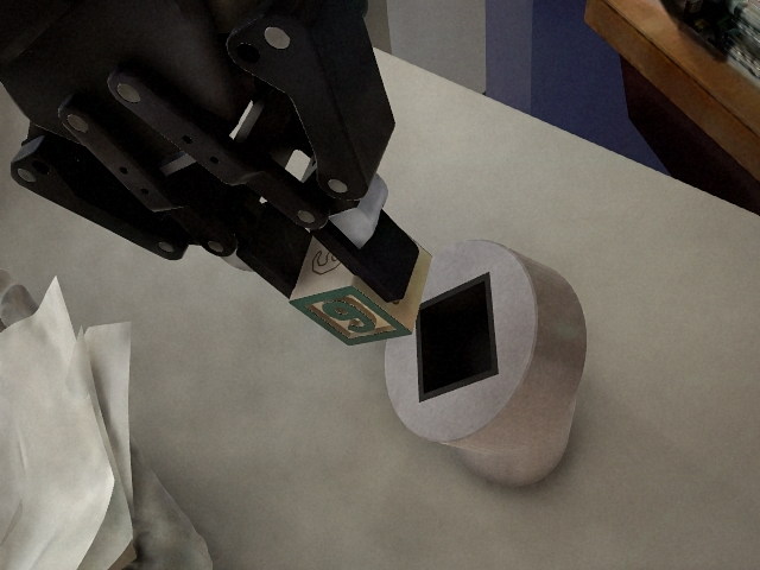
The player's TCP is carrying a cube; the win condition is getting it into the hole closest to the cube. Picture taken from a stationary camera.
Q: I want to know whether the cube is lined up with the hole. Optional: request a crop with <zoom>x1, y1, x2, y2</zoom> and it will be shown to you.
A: <zoom>230, 200, 560, 530</zoom>
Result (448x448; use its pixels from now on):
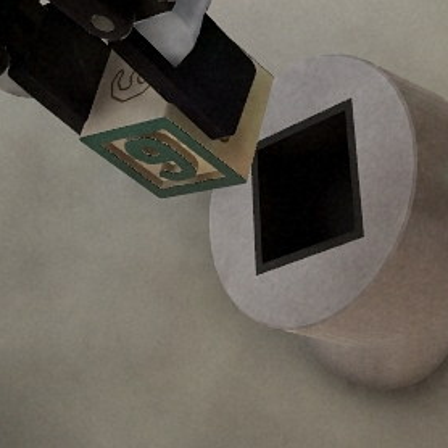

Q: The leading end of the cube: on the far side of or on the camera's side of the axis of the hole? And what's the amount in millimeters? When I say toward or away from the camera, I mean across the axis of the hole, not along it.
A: Far side, 1.0 mm

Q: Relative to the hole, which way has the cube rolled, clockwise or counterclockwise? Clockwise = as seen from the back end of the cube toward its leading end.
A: Clockwise

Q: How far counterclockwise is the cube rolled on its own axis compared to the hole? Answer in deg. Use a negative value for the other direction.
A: -8

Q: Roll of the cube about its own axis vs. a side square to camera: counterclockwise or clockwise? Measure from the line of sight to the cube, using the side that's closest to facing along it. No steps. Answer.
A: Counterclockwise

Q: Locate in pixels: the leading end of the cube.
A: (217, 139)

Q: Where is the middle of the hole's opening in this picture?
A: (303, 187)

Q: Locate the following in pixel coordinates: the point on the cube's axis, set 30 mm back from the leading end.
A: (137, 75)

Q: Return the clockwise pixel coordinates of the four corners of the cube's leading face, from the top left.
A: (189, 100), (276, 78), (249, 183), (160, 199)

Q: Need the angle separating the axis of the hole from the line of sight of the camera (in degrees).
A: 47 deg

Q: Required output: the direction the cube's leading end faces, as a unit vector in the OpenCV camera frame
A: [0.64, 0.52, 0.57]

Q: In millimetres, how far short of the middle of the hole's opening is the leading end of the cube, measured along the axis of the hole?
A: 32.3 mm

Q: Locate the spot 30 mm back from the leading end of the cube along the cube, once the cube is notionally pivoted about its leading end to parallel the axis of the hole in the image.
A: (123, 105)

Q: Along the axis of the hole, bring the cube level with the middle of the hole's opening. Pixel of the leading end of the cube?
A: (306, 171)

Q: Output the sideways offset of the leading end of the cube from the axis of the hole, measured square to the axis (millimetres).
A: 4.5 mm
